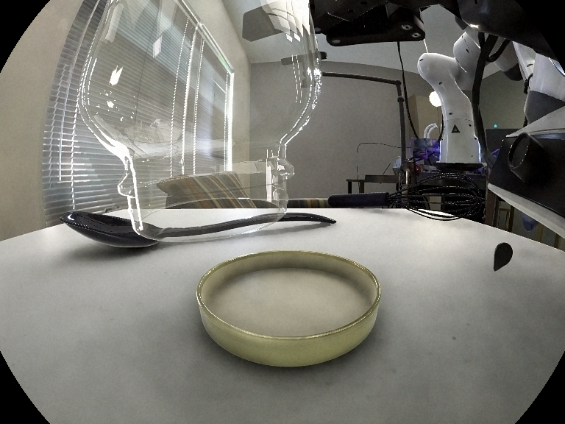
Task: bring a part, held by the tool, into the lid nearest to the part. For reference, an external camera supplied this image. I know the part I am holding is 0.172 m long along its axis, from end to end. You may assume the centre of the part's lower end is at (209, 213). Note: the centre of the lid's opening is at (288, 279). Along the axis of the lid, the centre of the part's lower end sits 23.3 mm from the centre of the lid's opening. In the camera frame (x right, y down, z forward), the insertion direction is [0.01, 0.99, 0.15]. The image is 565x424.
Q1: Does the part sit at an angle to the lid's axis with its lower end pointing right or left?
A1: right
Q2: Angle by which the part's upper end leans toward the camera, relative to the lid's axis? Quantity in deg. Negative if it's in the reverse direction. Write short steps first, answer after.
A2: Lower end at (209, 213)
50 mm back along its center line: (203, 81)
If it were straight, that would be at (209, 85)
The difference has a component of 6.2 px toward the camera
At about 1.13 px/mm, that's 6.2 / 1.13 = 5.5 mm
Its upper end leans asin(5.5 / 50) = 6° that way, so its lower end points away from the camera
So: 6
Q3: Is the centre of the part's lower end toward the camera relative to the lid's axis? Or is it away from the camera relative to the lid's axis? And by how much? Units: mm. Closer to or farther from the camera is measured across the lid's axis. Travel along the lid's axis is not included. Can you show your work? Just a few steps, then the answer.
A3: Lower end at (209, 213), lid at (288, 279)
Gap along the axis ≈ 23.3 mm
Pushed straight in, it lands at (214, 270)
Its miss has a component of 12.5 px away from the camera
Scale that way ≈ 1.11 px/mm
Offset = 12.5 / 1.11 = 11.3 mm
So: 11.3 mm away
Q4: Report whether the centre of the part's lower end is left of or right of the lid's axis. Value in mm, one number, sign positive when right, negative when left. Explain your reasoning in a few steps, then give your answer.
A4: Lower end at (209, 213), lid at (288, 279)
Gap along the axis ≈ 23.3 mm
Pushed straight in, it lands at (214, 270)
Its miss has a component of 74.2 px left
Scale that way ≈ 2.63 px/mm
Offset = 74.2 / 2.63 = 28.2 mm
So: -28.2
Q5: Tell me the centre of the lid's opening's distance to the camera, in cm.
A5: 8.0 cm
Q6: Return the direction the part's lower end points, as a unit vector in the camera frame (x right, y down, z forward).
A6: [0.02, 0.96, 0.26]
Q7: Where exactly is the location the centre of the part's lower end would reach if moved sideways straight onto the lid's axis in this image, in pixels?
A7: (288, 215)
